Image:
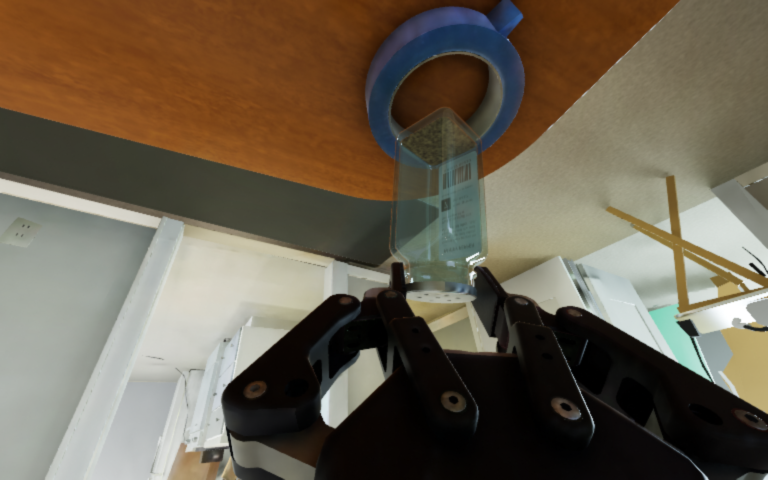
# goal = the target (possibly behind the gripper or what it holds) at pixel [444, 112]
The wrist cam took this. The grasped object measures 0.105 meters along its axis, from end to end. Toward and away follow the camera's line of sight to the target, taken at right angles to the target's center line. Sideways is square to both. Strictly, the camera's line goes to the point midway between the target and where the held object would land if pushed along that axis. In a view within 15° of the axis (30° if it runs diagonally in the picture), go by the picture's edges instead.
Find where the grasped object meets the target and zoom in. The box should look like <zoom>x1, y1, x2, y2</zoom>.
<zoom>240, 0, 690, 450</zoom>
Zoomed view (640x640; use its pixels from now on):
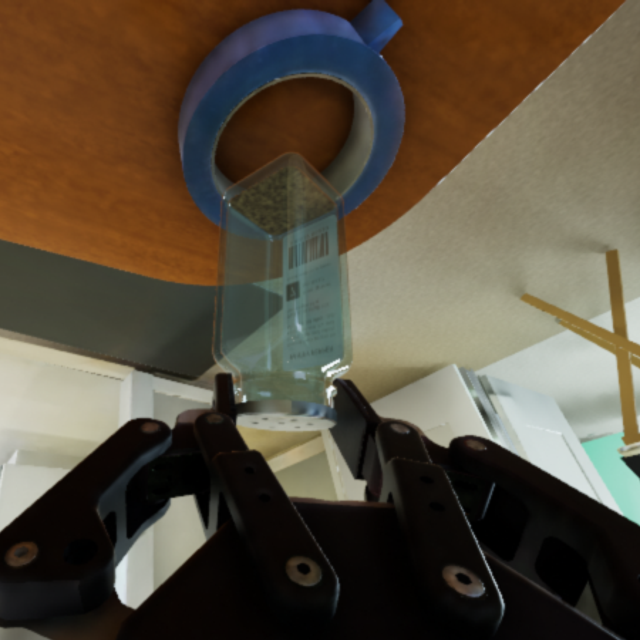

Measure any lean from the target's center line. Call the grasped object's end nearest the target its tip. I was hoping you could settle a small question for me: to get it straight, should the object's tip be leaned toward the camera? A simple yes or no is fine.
No

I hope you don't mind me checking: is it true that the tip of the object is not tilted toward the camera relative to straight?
No

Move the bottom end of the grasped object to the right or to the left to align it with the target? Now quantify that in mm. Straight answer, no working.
right, 8.8 mm

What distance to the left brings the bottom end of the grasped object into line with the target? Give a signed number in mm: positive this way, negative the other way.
-8.8

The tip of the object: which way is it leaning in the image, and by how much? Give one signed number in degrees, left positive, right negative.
-13.3°

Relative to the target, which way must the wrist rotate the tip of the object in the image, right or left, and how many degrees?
Left, 13.3 degrees

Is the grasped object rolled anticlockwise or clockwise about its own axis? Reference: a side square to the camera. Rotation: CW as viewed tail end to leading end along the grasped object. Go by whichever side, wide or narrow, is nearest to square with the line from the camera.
anticlockwise
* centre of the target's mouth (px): (291, 159)
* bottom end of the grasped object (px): (282, 194)
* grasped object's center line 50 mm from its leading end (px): (281, 292)
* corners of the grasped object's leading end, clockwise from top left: (218, 191), (294, 144), (346, 197), (273, 232)
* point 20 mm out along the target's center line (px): (299, 184)
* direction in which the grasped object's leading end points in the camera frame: [0.07, -0.94, 0.34]
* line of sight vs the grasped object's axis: 50.6 degrees
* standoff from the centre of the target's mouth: 26.6 mm
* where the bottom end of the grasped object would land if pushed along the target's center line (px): (272, 161)
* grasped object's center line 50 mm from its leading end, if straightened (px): (305, 274)
